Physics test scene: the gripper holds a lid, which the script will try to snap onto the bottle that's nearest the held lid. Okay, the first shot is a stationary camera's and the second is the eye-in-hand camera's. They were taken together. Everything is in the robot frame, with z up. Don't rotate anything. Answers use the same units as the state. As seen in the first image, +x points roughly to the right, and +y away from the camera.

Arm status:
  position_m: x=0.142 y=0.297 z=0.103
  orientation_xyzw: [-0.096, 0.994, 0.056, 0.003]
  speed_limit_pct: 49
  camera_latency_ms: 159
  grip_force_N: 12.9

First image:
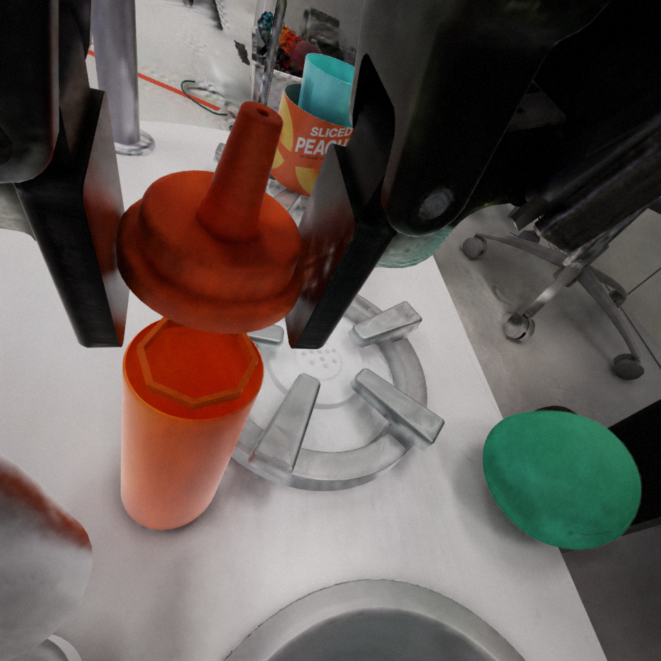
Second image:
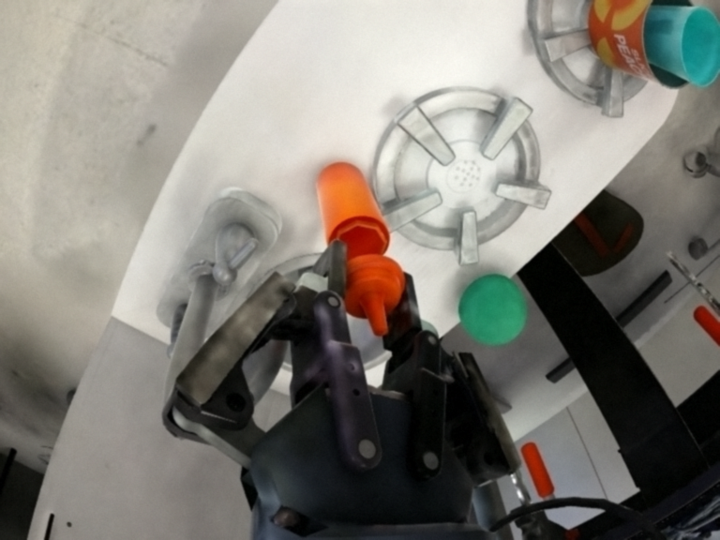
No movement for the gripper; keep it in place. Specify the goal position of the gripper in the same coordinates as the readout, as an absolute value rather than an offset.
x=0.142 y=0.297 z=0.103

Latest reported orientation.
[-0.096, 0.994, 0.056, 0.003]

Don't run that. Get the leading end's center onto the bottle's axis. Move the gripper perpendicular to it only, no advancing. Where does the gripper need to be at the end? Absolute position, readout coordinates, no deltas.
x=0.141 y=0.297 z=0.103
